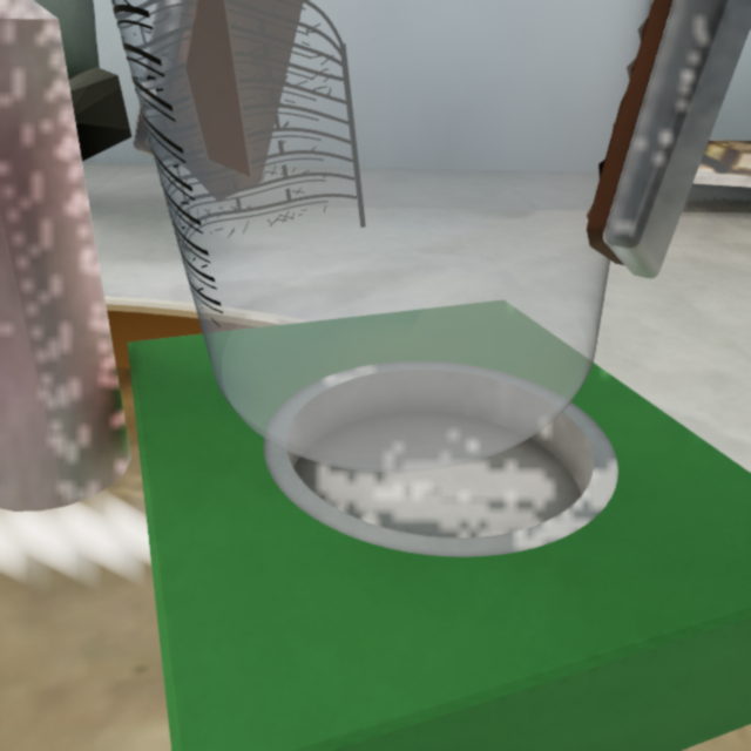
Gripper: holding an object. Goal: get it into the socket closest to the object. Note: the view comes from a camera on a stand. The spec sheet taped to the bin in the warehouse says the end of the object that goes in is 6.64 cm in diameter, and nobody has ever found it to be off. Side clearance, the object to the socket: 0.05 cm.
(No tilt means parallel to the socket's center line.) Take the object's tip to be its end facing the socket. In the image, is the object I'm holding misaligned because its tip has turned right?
Yes

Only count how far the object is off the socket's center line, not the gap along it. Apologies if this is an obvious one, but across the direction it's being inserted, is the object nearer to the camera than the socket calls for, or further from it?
nearer

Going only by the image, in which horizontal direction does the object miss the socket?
Leftward

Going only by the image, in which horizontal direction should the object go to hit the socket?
Rightward

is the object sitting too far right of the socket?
no

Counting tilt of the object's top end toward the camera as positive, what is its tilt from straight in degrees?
12°

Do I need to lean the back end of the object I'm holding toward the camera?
No.

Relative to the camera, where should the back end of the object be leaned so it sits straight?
Away from the camera
